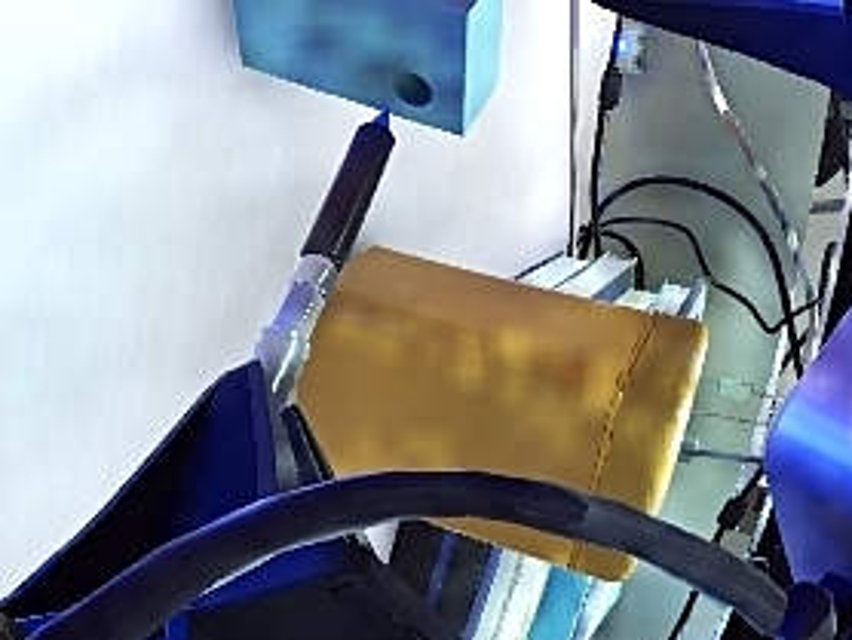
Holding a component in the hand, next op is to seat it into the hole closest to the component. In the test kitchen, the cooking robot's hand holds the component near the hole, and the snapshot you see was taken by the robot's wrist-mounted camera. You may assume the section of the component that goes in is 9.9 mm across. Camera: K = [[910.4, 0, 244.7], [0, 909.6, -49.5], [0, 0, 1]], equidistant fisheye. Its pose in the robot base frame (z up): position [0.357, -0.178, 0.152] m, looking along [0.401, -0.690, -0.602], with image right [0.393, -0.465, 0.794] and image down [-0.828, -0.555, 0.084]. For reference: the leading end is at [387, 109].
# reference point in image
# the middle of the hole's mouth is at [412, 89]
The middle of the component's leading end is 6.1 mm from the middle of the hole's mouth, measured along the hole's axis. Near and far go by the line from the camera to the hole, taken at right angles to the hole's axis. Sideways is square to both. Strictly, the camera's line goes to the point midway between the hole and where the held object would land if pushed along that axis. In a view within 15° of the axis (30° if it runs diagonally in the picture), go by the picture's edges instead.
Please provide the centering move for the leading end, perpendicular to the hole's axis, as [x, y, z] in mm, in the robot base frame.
[1.3, 2.5, 4.5]

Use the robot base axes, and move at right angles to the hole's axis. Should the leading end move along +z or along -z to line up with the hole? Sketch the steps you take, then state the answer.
Move right ≈ 1.9 mm, along [-0.28, -0.53, 0.80]
Move to the far side ≈ -4.9 mm, along [-0.38, -0.71, -0.60]
z: 1.9 × 0.8 + -4.9 × -0.6 = 4.5 mm
=> +z

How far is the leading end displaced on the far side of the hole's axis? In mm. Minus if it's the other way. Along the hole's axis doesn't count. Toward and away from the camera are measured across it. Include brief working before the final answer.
Leading end at [387, 109], hole at [412, 89]
Gap along the axis ≈ 6.1 mm
Pushed straight in, it lands at [398, 95]
Its miss has a component of 13.5 px to the far side
Scale that way ≈ 2.75 px/mm
Offset = 13.5 / 2.75 = 4.9 mm
=> 4.9

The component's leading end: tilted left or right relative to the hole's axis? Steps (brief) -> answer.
Leading end at [387, 109]
50 mm back along its center line: [322, 258]
If it were straight, that would be at [277, 244]
The difference has a component of 43.8 px right
At about 4.69 px/mm, that's 43.8 / 4.69 = 9.3 mm
Its tail end leans asin(9.3 / 50) = 11° that way, so its leading end points left
=> Left

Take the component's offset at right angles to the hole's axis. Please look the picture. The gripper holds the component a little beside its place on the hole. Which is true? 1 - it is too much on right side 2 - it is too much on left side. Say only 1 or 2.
2

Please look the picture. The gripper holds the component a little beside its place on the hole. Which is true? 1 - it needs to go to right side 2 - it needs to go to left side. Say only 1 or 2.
1

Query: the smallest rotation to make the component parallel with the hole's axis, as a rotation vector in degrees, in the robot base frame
[-6, -11, -2]

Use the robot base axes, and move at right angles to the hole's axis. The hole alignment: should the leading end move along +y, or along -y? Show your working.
Move right ≈ 1.9 mm, along [-0.28, -0.53, 0.80]
Move to the far side ≈ -4.9 mm, along [-0.38, -0.71, -0.60]
y: 1.9 × -0.53 + -4.9 × -0.71 = 2.5 mm
=> +y
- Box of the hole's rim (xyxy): [393, 71, 431, 106]
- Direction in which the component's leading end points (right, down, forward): [0.38, -0.50, 0.78]
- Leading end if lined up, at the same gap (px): [401, 103]
